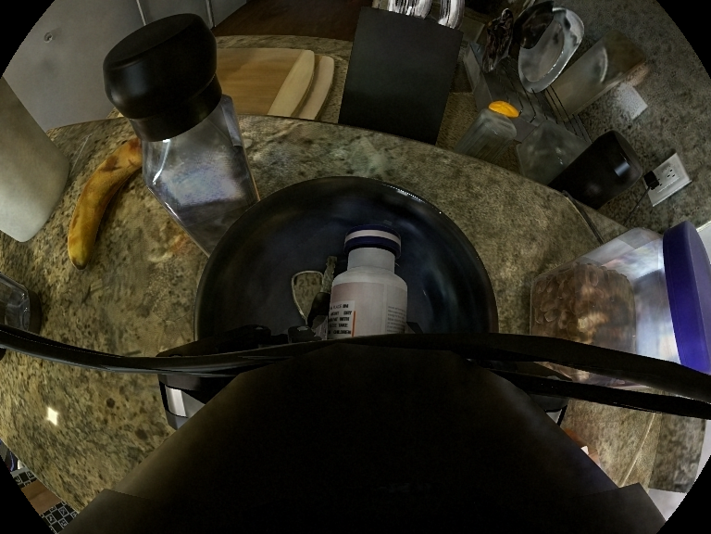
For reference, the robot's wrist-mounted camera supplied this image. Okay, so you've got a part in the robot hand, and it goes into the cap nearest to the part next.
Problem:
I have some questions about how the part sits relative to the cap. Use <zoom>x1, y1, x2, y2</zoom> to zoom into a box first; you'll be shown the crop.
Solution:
<zoom>310, 220, 450, 360</zoom>
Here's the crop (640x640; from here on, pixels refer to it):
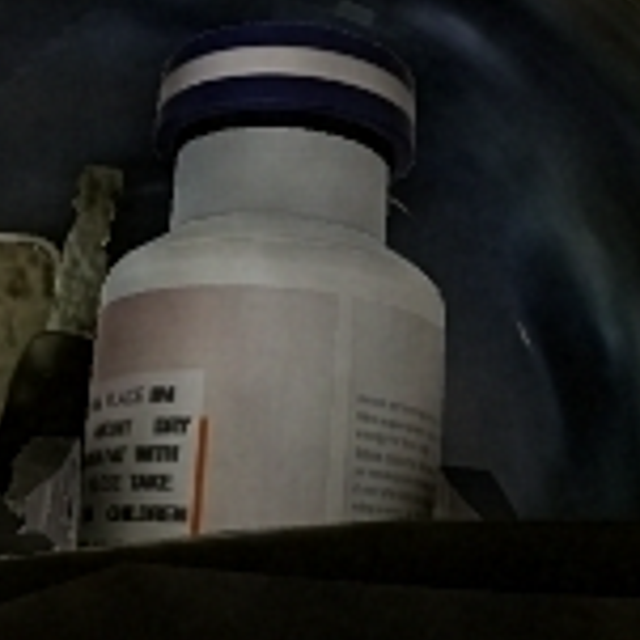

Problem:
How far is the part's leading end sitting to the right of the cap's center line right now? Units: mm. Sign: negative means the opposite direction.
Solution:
-0.2

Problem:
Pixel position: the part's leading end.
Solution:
[282, 168]

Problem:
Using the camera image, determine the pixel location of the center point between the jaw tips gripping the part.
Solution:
[258, 519]

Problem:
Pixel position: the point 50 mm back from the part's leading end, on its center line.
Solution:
[258, 503]

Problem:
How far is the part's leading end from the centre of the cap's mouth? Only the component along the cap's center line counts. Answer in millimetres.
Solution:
2.6 mm

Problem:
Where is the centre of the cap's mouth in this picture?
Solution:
[284, 156]

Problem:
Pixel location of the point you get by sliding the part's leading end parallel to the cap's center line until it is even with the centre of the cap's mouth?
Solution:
[283, 152]

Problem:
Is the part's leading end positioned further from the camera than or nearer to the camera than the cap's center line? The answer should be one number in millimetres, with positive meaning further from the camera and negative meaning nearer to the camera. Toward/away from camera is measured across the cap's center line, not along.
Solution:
-1.6
